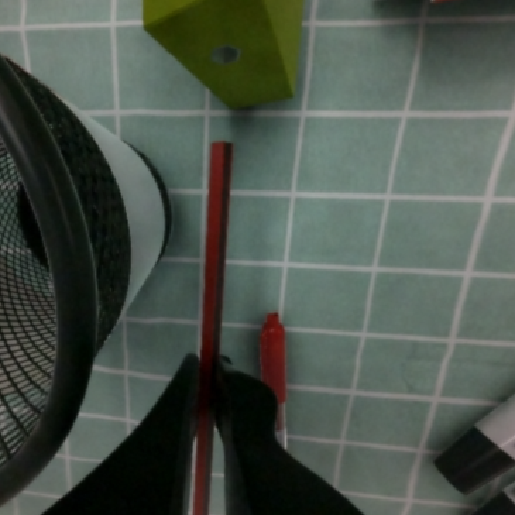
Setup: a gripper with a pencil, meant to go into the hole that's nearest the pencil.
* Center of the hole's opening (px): [225, 55]
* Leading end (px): [221, 144]
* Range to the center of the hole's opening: 8.6 cm
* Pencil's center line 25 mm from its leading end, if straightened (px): [217, 220]
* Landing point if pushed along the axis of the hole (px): [226, 52]
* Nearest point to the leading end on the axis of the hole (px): [220, 145]
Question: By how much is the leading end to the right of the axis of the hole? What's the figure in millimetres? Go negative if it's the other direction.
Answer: 0.2
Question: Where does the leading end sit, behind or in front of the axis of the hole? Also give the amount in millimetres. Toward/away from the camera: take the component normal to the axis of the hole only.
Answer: 1.6 mm in front
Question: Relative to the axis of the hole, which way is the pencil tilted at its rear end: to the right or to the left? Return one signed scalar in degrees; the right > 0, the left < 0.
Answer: 0
